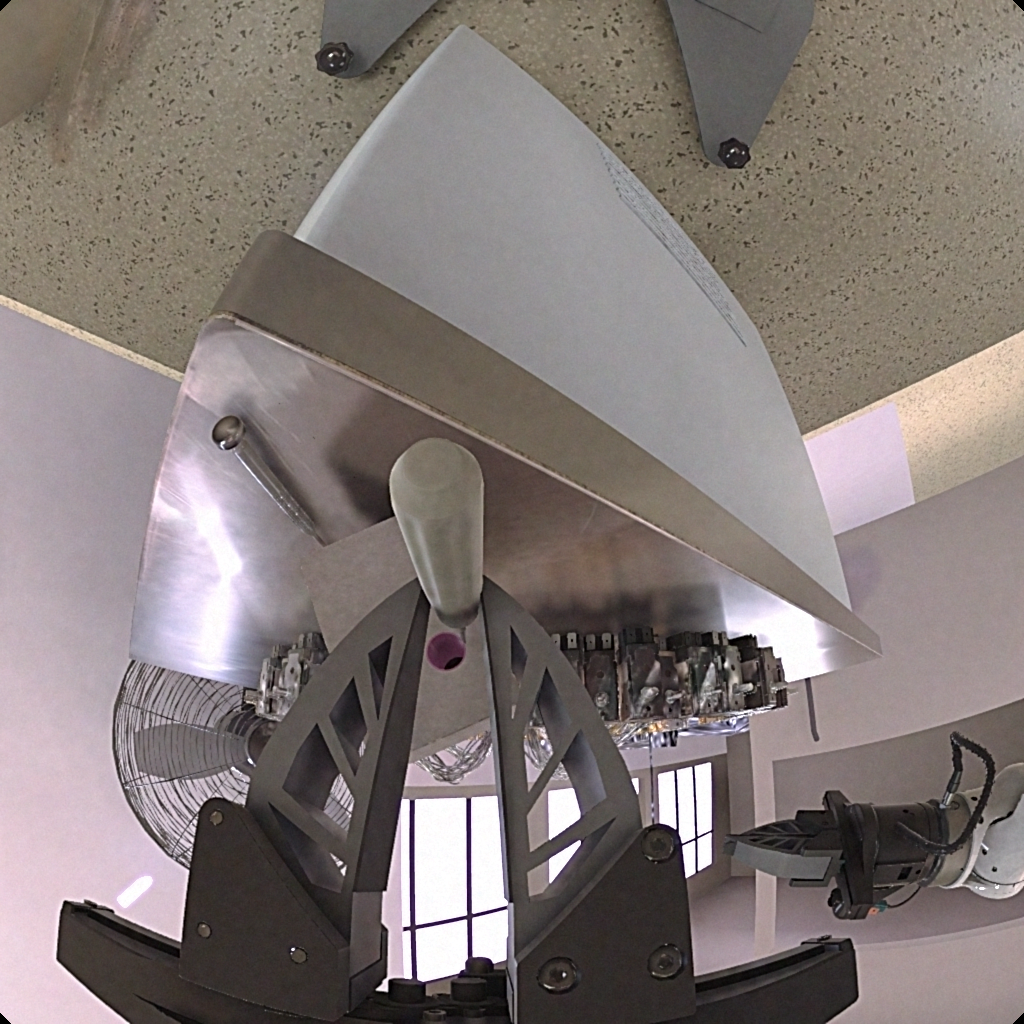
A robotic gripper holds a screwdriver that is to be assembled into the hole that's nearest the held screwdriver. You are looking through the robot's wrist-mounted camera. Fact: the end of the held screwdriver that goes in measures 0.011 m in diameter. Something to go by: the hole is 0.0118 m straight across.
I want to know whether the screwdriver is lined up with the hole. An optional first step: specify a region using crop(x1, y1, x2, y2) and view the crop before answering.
crop(400, 590, 510, 700)
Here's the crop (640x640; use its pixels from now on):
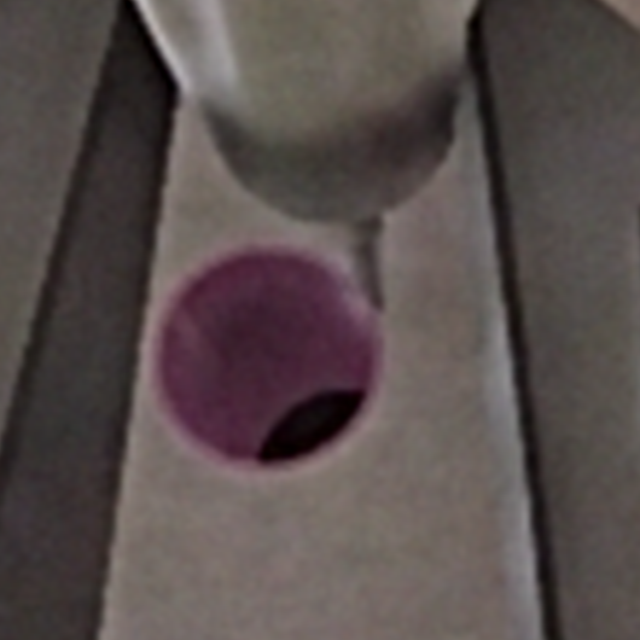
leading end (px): x=371, y=302
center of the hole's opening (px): x=266, y=357
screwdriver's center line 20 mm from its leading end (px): x=353, y=205
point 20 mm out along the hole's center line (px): x=212, y=273
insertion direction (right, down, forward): [0.00, 0.47, 0.89]
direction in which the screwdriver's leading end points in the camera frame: [-0.05, 0.48, 0.88]
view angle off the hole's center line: 14°
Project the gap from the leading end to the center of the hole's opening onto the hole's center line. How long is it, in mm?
Can't tell exactly when looking along the axis: roughly 0 to 11 mm. A side view would settle it.
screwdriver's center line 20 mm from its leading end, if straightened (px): x=331, y=210
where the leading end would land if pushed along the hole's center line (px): x=373, y=308
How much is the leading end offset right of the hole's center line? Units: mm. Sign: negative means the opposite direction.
6
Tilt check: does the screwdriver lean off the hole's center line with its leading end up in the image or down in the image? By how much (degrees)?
1° down
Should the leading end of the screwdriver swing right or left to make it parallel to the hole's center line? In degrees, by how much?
3° right
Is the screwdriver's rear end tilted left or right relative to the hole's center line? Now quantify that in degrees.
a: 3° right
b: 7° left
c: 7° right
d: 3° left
a
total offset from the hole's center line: 6 mm
